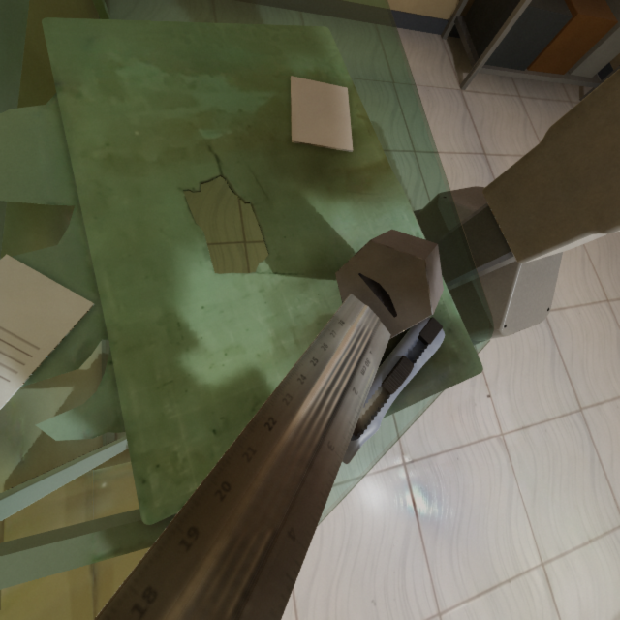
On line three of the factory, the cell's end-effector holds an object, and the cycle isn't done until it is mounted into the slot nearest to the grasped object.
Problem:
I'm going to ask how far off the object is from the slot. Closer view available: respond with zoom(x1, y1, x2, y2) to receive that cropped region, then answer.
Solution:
zoom(220, 200, 480, 460)
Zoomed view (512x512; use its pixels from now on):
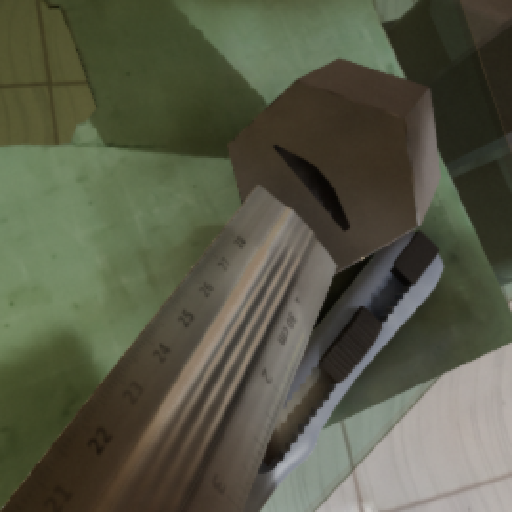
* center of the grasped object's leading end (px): (299, 224)
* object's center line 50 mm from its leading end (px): (235, 340)
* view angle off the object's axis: 32°
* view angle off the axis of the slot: 26°
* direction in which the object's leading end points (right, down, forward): [0.44, -0.46, 0.77]
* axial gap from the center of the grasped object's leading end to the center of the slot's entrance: 27.6 mm
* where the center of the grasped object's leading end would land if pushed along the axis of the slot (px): (329, 190)
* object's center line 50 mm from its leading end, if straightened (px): (215, 319)
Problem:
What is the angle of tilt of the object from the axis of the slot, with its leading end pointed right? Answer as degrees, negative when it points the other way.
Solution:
-5
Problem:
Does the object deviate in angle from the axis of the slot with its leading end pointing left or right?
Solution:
left
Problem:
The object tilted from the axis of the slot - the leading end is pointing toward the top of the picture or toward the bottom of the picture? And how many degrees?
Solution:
up, 4°
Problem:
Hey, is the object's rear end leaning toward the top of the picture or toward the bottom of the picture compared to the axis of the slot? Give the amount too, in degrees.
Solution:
down, 4°
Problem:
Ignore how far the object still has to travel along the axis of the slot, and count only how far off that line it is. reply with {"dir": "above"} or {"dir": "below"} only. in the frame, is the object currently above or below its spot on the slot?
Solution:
{"dir": "below"}
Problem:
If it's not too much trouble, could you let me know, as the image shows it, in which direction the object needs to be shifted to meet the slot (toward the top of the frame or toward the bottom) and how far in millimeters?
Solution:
Toward the top of the frame, 1.5 mm
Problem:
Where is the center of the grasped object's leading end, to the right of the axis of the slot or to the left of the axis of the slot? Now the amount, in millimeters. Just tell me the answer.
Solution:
right, 4.6 mm
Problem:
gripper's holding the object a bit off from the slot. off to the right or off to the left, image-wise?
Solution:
to the right
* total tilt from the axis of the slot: 7°
